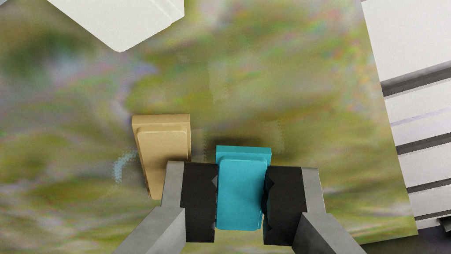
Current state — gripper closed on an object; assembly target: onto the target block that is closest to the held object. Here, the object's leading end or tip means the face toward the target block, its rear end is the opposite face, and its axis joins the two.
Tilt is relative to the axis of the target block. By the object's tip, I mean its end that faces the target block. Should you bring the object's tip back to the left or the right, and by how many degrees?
The left, 4.7°

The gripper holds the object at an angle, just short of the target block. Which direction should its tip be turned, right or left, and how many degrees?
Left, 4.7 degrees

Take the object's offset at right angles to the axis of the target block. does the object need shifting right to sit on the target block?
no

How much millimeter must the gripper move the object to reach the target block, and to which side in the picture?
22.5 mm to the left

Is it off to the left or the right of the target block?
right

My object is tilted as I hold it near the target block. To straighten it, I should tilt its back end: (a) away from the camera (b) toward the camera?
a
